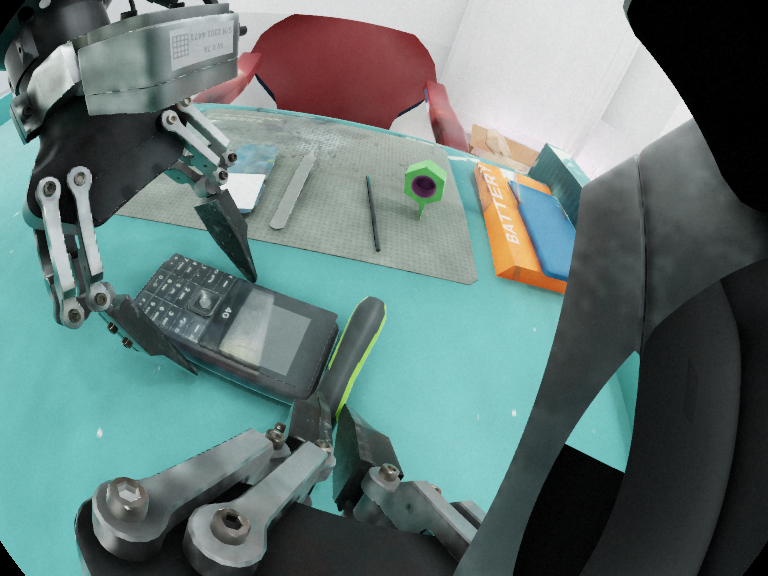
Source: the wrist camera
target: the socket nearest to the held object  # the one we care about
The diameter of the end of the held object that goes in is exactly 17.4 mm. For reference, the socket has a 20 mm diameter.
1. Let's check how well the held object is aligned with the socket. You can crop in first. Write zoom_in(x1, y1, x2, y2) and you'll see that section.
zoom_in(220, 90, 530, 400)
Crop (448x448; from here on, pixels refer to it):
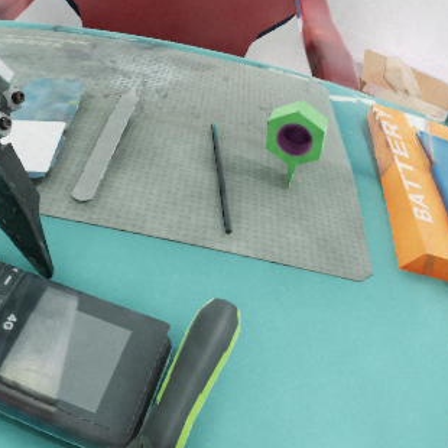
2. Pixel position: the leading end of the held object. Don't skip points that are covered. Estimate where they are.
(226, 305)
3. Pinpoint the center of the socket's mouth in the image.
(294, 140)
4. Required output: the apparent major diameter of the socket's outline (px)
34 px
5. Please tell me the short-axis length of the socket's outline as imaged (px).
29 px
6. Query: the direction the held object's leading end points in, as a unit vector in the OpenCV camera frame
[0.38, -0.80, 0.45]
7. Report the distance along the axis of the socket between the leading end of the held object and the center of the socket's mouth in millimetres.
135 mm
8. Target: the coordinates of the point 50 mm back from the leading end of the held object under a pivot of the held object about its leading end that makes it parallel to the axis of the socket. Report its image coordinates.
(178, 420)
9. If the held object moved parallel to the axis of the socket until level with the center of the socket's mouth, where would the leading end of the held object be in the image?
(295, 140)
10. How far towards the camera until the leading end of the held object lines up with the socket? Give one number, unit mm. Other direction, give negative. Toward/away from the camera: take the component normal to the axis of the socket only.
0
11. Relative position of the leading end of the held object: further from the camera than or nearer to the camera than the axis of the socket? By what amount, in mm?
0 mm
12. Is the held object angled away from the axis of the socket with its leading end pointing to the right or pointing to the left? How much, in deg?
Right, 3°
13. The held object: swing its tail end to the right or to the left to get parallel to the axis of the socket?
Right
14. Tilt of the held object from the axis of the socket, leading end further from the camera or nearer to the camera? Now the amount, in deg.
Nearer, 15°
